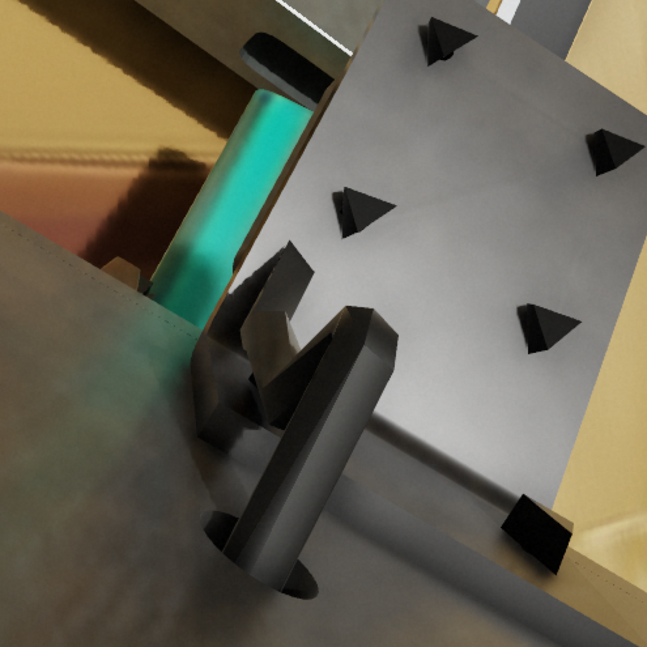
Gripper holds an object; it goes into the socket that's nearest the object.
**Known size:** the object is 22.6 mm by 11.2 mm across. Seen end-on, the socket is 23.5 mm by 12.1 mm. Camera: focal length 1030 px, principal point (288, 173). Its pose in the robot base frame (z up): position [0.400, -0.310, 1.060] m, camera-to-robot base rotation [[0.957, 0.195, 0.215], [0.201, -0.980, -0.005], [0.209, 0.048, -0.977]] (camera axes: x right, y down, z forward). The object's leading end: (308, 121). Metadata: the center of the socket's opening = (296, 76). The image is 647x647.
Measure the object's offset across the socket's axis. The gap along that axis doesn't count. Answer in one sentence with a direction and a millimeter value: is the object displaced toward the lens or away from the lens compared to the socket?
It is displaced 1.7 mm toward the lens.
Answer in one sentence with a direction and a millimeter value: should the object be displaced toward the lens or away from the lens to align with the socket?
It should be displaced 1.7 mm away from the lens.
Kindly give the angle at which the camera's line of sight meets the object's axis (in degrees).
53
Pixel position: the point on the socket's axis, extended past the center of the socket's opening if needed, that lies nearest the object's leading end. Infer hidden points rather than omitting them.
(278, 112)
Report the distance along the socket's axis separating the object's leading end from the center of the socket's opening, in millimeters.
9.6
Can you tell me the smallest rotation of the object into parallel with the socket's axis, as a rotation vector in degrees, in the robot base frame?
[1, 0, 1]
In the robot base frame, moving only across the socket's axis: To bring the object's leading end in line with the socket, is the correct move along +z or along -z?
-z
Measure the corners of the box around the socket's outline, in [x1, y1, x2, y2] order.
[239, 33, 354, 118]
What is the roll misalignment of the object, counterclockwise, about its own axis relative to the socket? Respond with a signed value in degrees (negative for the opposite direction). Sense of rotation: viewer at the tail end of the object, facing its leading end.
14
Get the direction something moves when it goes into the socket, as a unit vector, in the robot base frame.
[0.32, 0.81, -0.50]
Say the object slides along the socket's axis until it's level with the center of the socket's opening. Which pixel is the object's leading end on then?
(325, 85)
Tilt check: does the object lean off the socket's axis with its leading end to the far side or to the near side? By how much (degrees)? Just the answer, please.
1° to the far side
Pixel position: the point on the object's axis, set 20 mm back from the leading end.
(266, 203)
